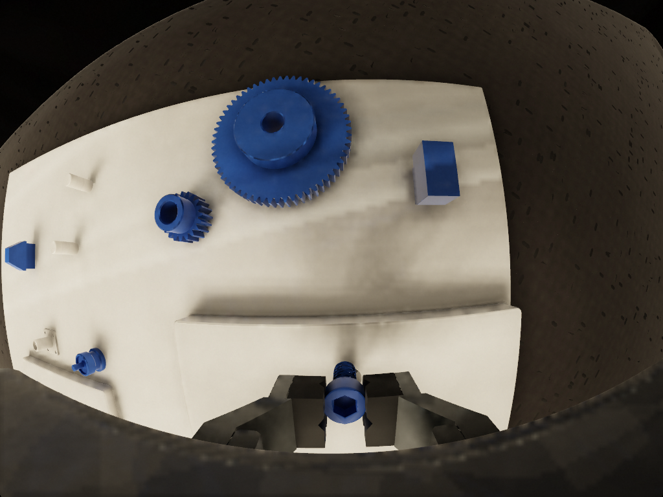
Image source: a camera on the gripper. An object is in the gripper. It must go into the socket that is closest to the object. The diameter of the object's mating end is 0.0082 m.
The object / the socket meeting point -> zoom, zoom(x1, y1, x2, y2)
zoom(290, 310, 390, 410)
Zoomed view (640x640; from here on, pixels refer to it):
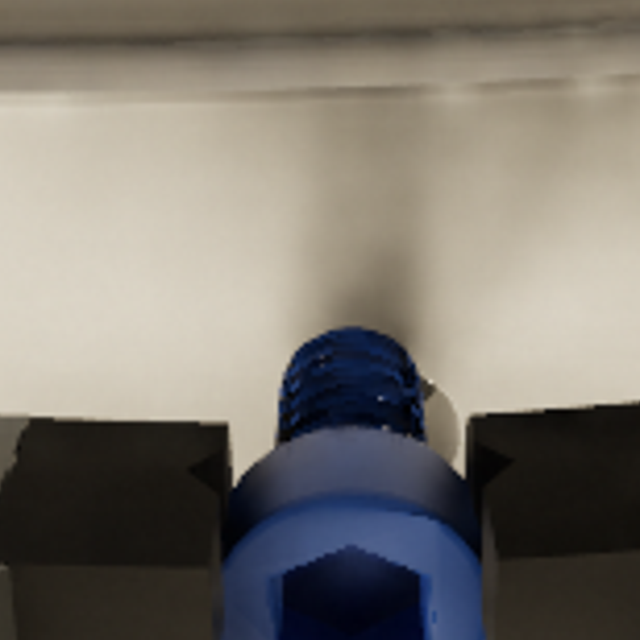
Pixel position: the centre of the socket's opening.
[384, 437]
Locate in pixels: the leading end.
[350, 386]
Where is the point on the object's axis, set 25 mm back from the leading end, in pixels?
[351, 582]
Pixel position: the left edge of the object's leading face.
[280, 388]
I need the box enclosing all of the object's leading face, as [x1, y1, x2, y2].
[280, 322, 421, 448]
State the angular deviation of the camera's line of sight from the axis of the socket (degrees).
23°
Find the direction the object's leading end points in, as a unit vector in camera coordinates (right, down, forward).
[0.04, 0.04, 1.00]
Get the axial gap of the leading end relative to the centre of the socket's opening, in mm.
1.8 mm
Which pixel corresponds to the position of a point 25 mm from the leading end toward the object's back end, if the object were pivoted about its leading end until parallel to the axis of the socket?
[351, 576]
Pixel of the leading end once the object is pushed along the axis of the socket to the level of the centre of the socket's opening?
[350, 375]
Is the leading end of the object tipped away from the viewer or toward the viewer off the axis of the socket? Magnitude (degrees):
toward, 1°
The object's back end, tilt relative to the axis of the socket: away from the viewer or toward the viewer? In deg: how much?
away, 1°
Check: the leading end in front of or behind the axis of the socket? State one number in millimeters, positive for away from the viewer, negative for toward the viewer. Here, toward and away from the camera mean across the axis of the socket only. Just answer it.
-4.2
